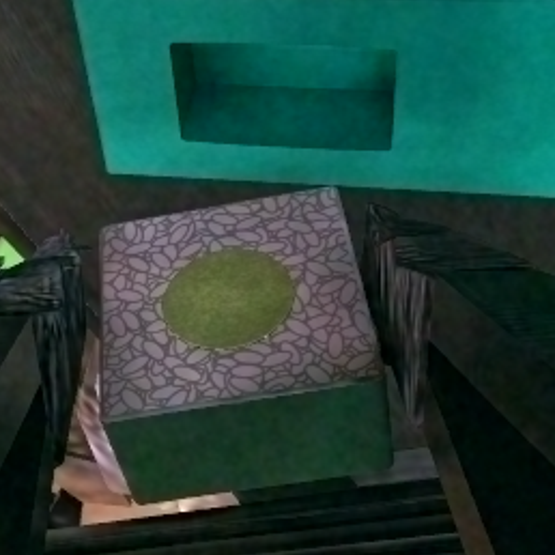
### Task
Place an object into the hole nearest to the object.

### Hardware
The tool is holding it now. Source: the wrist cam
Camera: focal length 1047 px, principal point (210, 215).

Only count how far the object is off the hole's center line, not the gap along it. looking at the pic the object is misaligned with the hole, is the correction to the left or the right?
to the right
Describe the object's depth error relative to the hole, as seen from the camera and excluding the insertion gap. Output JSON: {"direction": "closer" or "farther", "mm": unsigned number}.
{"direction": "farther", "mm": 3.0}
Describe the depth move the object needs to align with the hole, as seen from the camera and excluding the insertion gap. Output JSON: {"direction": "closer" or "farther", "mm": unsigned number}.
{"direction": "closer", "mm": 3.0}
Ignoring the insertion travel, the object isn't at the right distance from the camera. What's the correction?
Bring it closer to the camera.
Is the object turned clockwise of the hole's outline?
No.
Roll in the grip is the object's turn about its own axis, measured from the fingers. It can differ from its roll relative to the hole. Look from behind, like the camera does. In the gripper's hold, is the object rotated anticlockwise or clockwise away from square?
It's rotated anticlockwise by 8 degrees.
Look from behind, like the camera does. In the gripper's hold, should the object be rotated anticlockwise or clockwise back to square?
It should be rotated clockwise by 8 degrees.
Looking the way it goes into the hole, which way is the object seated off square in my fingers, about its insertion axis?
Counterclockwise
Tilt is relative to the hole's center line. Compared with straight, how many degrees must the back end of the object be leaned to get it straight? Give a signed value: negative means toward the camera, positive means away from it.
+5°
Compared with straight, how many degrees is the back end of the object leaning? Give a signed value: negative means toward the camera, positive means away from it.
-5°
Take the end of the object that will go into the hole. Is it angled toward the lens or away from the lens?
Away from the lens
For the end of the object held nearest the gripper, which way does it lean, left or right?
right
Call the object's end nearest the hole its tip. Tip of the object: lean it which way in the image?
Right
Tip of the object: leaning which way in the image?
Left
